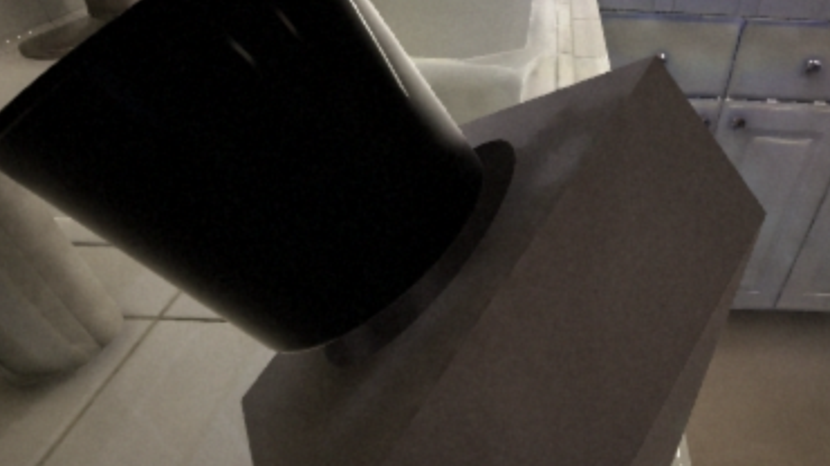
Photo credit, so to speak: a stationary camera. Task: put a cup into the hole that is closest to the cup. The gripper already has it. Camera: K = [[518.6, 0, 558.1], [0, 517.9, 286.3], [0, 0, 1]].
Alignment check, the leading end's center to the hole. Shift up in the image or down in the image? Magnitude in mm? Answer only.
6.5 mm up
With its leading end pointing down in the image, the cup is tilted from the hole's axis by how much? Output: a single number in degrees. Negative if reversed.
+9
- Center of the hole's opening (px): (414, 244)
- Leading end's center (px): (378, 248)
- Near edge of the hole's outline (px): (458, 272)
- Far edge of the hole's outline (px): (387, 226)
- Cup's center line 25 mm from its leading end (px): (304, 174)
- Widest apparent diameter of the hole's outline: 284 px
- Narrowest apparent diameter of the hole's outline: 84 px
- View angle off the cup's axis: 71°
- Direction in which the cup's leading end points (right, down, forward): [0.50, 0.65, 0.57]
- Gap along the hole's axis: 6.7 mm
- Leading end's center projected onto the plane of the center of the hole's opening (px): (398, 262)
